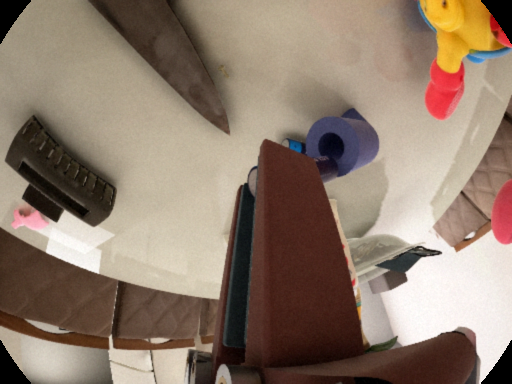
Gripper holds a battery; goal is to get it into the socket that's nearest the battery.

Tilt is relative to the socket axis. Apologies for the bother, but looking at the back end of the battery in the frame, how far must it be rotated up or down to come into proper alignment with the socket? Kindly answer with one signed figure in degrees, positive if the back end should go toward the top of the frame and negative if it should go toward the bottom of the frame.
-3°
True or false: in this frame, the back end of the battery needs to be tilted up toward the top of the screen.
False
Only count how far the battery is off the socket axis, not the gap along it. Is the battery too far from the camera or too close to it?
Too far from the camera, by 1.8 mm.
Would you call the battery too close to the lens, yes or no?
No
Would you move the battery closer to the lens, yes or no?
Yes
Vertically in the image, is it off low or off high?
Low
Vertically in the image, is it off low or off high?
Low
